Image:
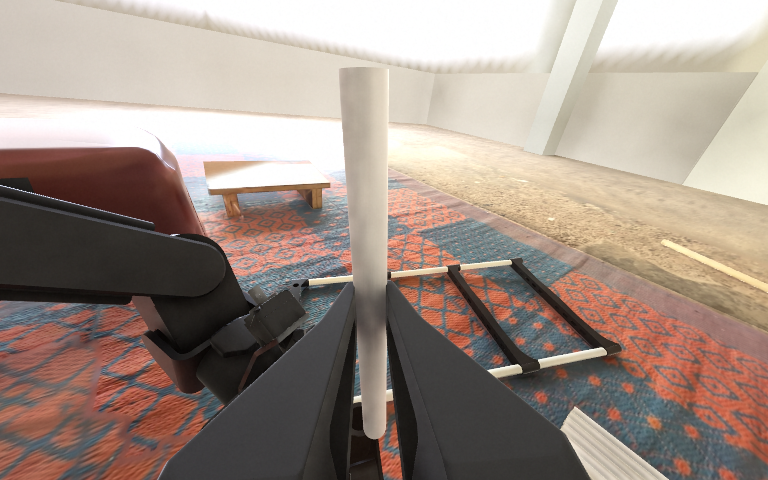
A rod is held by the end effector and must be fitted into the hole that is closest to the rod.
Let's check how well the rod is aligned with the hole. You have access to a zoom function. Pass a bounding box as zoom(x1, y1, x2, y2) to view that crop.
zoom(300, 360, 420, 480)
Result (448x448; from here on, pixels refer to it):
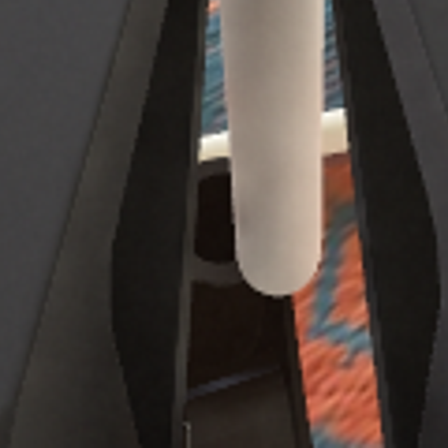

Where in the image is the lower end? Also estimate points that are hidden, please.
[279, 247]

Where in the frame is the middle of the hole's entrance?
[221, 217]

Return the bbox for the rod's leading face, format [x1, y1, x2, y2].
[237, 202, 321, 295]

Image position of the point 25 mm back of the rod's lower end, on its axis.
[276, 155]

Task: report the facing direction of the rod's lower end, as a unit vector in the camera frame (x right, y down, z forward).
[0.00, 0.88, 0.48]

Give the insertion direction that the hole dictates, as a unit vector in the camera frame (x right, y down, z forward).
[-0.11, 0.87, 0.48]

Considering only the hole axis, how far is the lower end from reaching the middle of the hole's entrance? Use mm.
3 mm

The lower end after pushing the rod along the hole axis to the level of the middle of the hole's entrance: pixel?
[277, 257]

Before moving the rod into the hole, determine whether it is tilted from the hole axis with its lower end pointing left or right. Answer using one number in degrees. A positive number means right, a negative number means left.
6

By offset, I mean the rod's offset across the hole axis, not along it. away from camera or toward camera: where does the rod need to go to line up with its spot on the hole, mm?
away from camera, 4 mm

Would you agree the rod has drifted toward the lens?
Yes
